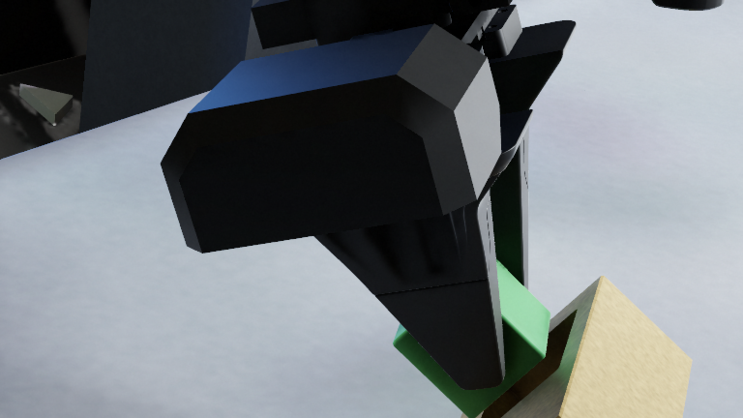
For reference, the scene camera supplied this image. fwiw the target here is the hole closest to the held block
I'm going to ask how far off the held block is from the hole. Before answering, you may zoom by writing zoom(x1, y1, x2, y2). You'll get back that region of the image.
zoom(440, 238, 620, 418)
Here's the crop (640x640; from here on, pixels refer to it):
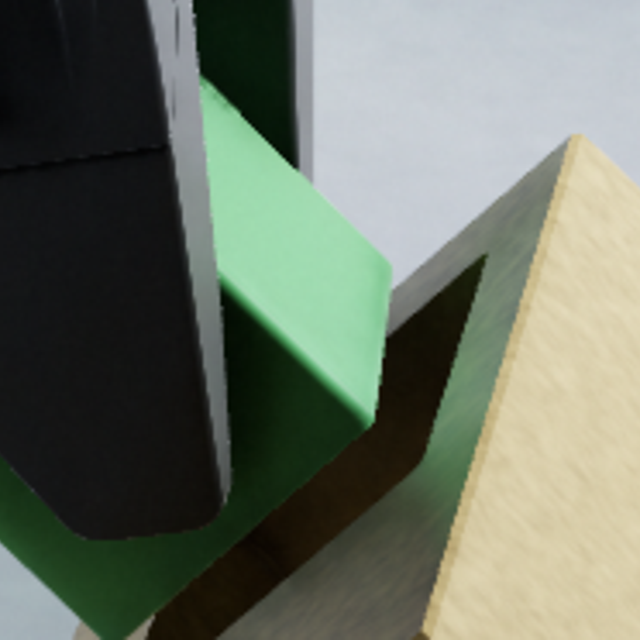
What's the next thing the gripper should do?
Twist the held block 7° clockwise, as seen from its rear end. Shift the held block 2.5 mm to the near side. Then slide it straight in.
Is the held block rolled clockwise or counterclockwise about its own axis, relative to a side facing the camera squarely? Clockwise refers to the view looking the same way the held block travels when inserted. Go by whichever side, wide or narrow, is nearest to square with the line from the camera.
Clockwise
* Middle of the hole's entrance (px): [304, 482]
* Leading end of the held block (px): [270, 469]
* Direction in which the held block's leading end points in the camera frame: [0.71, 0.69, 0.11]
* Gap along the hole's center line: 1.9 mm
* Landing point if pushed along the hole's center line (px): [289, 487]
